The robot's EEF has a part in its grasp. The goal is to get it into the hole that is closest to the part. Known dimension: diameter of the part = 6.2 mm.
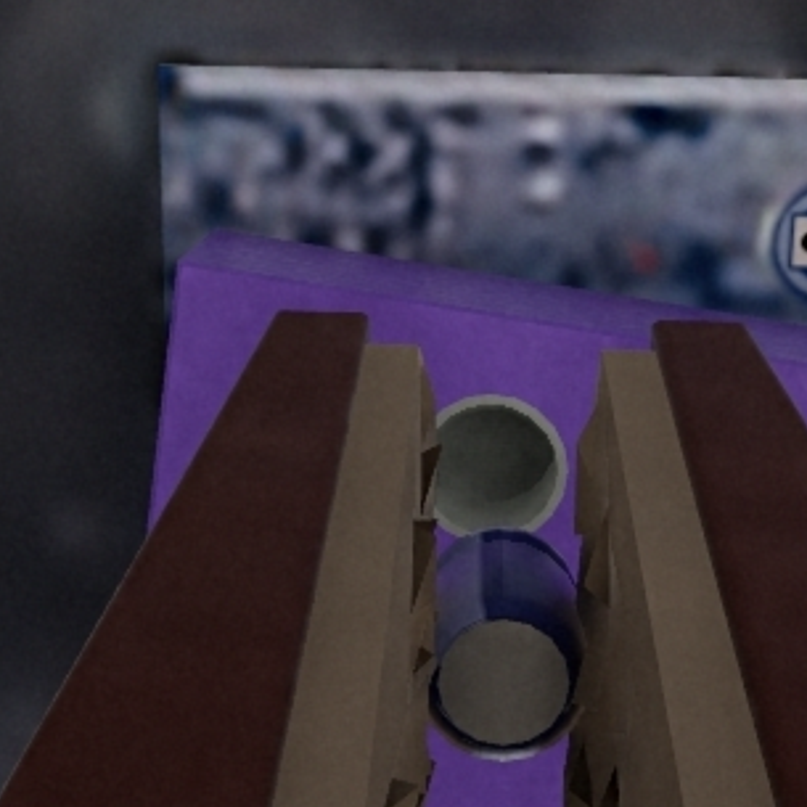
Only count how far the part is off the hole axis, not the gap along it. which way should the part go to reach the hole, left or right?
left

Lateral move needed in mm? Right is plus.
-1 mm

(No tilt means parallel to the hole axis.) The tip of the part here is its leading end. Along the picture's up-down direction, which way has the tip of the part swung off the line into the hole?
Downward

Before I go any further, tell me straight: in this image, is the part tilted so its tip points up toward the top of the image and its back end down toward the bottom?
No

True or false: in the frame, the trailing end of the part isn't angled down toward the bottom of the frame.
True

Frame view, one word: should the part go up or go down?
down
